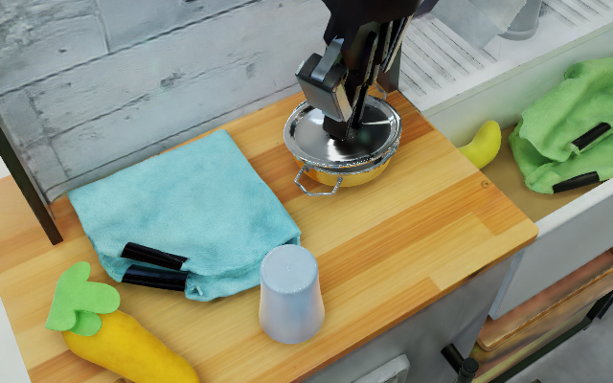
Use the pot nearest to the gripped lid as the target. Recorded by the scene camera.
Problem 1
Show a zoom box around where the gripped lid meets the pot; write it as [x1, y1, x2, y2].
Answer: [220, 10, 450, 240]
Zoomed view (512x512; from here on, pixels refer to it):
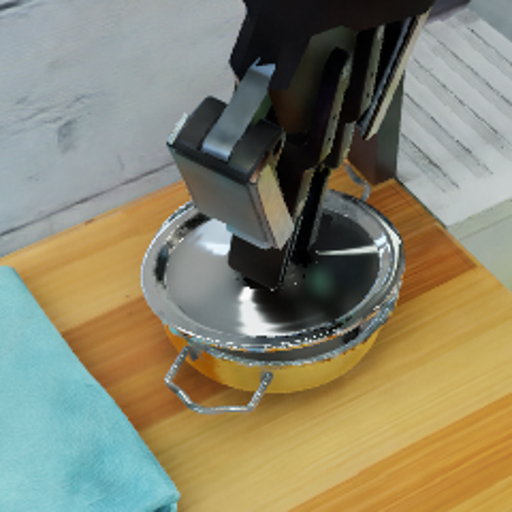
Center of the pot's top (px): [273, 267]
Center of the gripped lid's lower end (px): [272, 267]
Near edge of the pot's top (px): [268, 366]
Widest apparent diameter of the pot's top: 258 px
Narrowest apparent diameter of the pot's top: 186 px
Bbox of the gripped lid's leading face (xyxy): [160, 200, 386, 342]
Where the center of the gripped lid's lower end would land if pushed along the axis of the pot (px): [271, 288]
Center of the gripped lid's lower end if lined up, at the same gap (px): [274, 246]
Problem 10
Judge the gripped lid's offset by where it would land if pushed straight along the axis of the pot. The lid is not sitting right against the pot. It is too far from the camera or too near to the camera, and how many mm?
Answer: Too near to the camera, by 11 mm.
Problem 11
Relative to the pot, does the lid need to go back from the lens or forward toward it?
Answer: Back from the lens, 11 mm.
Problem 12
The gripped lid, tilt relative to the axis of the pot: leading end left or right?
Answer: Right
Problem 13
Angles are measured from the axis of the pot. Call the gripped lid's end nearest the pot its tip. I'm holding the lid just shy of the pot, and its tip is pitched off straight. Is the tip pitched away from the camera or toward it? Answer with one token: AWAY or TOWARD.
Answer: TOWARD
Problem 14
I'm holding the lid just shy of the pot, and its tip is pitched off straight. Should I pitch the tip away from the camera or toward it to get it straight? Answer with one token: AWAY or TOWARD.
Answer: AWAY
